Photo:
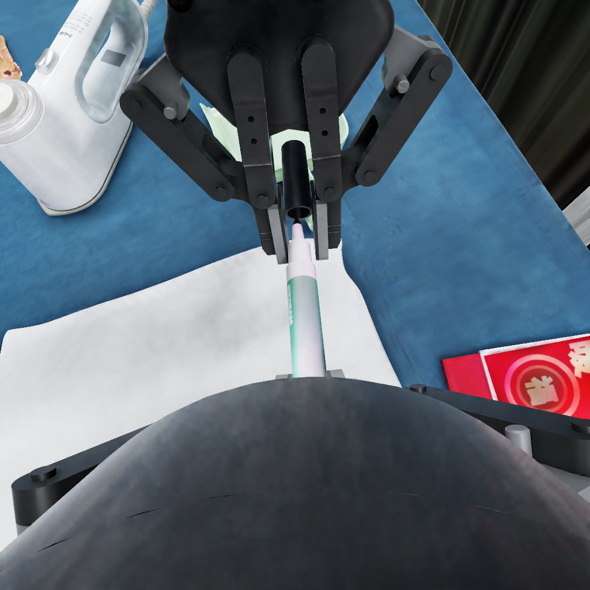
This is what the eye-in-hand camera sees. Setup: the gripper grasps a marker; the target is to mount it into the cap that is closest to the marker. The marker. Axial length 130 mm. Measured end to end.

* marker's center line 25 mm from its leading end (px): (299, 254)
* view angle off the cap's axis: 61 degrees
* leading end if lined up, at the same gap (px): (299, 217)
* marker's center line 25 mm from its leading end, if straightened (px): (299, 260)
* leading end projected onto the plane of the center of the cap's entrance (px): (296, 213)
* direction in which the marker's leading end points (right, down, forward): [-0.06, -0.83, 0.55]
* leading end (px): (296, 218)
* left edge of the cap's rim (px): (287, 214)
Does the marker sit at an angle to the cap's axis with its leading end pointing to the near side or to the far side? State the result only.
far side
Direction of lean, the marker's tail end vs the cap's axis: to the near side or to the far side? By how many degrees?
15 degrees to the near side
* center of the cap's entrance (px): (298, 213)
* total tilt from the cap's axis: 15 degrees
